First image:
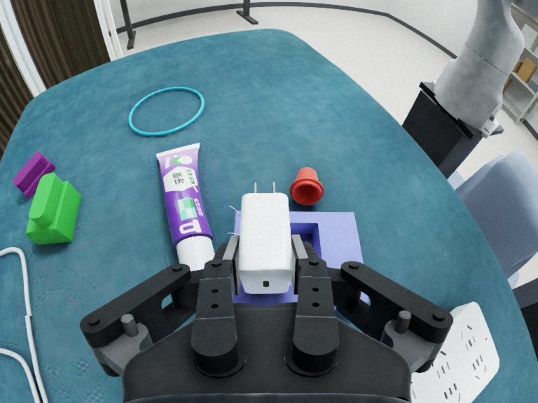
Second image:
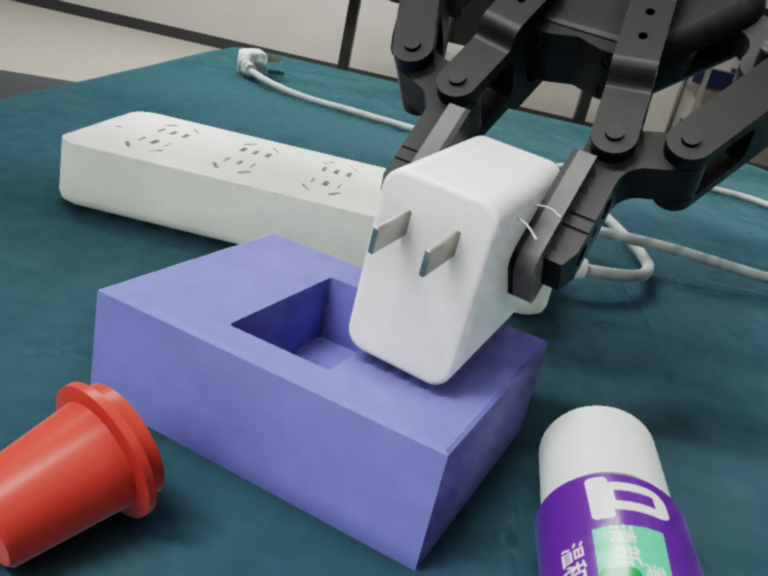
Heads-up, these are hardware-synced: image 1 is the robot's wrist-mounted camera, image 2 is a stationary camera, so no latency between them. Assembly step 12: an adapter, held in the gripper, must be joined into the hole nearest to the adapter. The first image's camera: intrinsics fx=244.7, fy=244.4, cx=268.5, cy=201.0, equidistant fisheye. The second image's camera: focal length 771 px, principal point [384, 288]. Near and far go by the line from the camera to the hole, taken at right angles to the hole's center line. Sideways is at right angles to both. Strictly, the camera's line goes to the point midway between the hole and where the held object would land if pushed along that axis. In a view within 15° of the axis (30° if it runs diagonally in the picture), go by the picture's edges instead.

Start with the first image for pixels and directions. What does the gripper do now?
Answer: Tilt the adapter's top 5° to the right and 3° nearer to the camera, pivoting on its bottom. Shift the adapter 0.0234 m to the right and 0.0180 m further from the camera. Then slide it straight in.
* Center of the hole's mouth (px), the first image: [301, 252]
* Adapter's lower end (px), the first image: [266, 261]
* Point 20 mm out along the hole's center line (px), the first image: [307, 243]
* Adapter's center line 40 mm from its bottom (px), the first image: [265, 235]
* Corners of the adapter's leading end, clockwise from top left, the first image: [249, 231], [282, 231], [285, 293], [247, 294]
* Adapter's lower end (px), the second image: [434, 330]
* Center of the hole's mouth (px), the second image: [330, 317]
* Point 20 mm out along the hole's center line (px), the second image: [343, 252]
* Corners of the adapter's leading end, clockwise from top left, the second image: [348, 345], [432, 283], [508, 318], [438, 390]
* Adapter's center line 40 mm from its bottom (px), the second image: [474, 199]
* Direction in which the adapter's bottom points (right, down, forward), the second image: [-0.22, 0.86, 0.46]
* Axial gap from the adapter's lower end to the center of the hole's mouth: 0.0048 m
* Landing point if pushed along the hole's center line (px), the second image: [430, 345]
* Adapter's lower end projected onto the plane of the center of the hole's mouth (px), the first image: [265, 262]
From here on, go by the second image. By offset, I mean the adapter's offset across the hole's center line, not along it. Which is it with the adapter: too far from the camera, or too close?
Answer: Too close to the camera, 3.2 mm.
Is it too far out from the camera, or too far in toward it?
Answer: Too far in toward the camera, 3.2 mm.
